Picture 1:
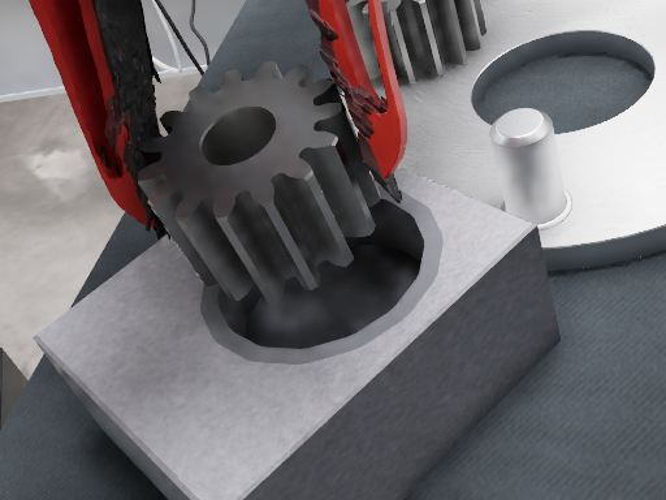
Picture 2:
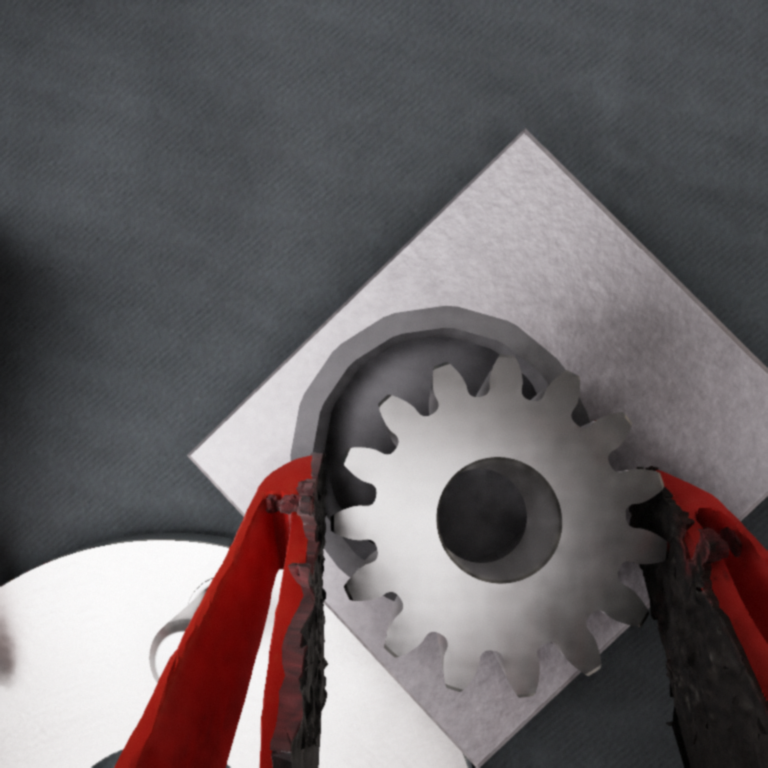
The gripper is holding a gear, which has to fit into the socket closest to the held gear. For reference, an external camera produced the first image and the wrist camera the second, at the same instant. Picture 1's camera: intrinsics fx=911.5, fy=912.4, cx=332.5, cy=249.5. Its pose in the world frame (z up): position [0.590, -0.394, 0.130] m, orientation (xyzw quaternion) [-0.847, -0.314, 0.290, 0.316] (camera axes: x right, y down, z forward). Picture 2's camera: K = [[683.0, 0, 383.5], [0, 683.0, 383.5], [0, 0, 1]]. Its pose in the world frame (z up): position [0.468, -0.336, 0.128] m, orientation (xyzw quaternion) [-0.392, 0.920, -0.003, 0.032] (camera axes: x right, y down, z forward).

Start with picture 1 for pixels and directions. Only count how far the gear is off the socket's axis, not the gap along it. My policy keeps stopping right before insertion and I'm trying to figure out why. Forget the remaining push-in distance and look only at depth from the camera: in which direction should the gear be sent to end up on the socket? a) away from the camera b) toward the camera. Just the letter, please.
b
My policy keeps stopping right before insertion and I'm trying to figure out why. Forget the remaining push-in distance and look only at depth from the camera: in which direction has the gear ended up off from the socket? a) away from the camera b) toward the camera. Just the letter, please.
a
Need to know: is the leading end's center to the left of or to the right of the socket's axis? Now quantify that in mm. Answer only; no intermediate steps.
Left, 3 mm
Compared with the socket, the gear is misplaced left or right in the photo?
Left
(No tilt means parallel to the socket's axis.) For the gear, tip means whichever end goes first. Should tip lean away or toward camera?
toward
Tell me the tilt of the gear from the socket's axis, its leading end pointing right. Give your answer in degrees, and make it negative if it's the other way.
3
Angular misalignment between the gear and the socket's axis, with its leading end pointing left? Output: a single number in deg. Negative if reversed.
-3
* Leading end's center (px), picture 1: (283, 221)
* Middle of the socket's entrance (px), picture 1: (318, 266)
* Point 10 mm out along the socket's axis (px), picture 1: (303, 230)
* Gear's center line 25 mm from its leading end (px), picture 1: (238, 137)
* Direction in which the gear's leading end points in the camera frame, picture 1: [0.31, 0.62, 0.73]
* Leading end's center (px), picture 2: (479, 515)
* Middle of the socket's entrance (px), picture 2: (440, 456)
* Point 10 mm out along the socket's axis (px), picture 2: (442, 461)
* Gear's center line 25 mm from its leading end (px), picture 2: (498, 519)
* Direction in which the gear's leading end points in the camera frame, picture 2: [0.05, 0.17, 0.98]
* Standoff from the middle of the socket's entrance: 6 mm
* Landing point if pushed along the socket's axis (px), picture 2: (476, 509)
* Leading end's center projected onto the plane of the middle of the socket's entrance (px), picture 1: (293, 243)
